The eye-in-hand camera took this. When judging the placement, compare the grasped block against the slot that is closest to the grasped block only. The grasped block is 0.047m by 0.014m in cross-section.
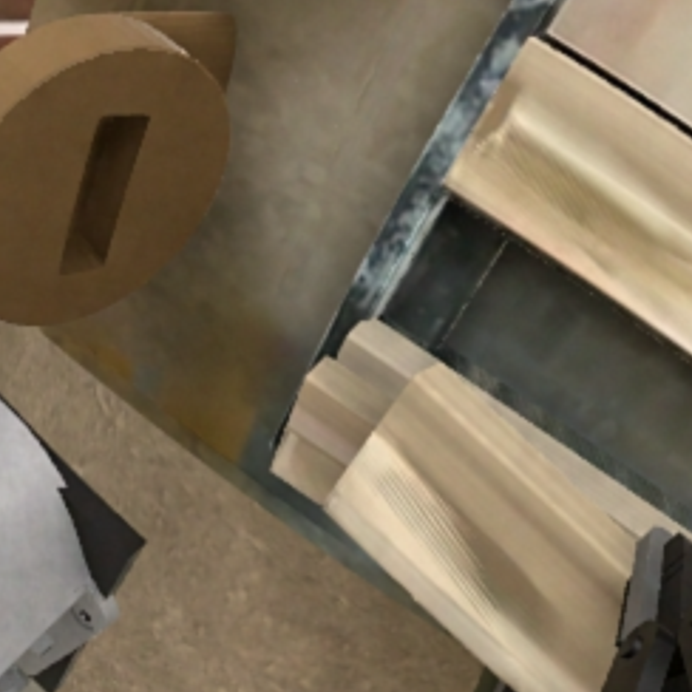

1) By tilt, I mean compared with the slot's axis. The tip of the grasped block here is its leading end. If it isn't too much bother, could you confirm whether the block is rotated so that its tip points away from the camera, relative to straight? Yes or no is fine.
No

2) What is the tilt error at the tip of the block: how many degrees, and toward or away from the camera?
4° toward the camera

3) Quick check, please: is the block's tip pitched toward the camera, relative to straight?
Yes

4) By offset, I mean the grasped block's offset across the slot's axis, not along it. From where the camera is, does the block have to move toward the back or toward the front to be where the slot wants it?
front

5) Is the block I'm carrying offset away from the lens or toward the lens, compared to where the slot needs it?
It's offset away from the lens.

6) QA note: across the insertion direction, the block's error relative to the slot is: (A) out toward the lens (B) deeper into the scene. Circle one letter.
B
